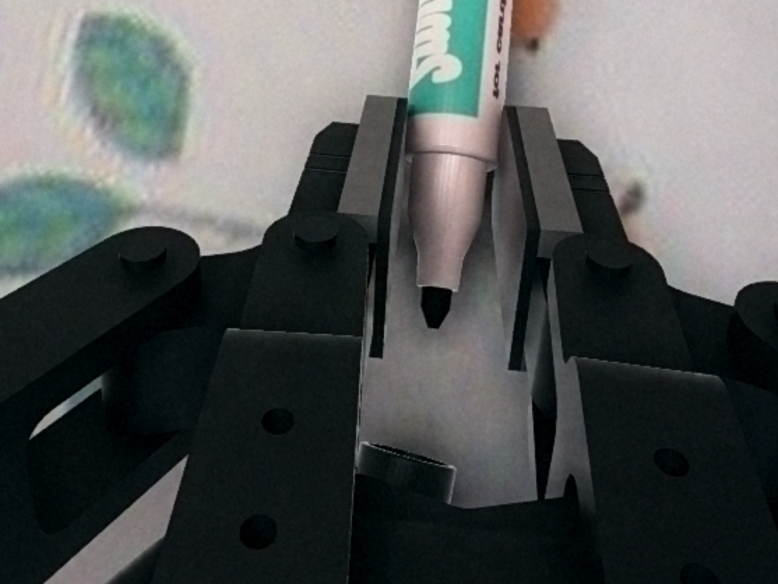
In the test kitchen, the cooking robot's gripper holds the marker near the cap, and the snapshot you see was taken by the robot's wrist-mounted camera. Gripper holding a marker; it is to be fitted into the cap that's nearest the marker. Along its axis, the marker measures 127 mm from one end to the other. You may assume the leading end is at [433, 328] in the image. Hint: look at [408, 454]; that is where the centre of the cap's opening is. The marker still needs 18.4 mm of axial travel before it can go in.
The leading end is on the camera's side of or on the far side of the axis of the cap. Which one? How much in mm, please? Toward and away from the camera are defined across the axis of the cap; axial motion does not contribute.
Hard to tell from this view: probably between 19.0 mm to the camera's side and 4.0 mm to the camera's side. I'd look again from closer, or from another side.
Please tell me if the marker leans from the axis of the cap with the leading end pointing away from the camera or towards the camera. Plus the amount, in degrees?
4° away
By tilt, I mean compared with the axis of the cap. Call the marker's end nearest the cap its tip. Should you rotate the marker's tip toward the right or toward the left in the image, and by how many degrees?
Toward the left, 6°
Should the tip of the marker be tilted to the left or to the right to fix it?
The tip should be tilted to the left.
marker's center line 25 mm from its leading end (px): [449, 168]
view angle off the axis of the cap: 87°
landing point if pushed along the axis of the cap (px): [407, 458]
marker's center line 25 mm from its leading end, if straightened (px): [464, 173]
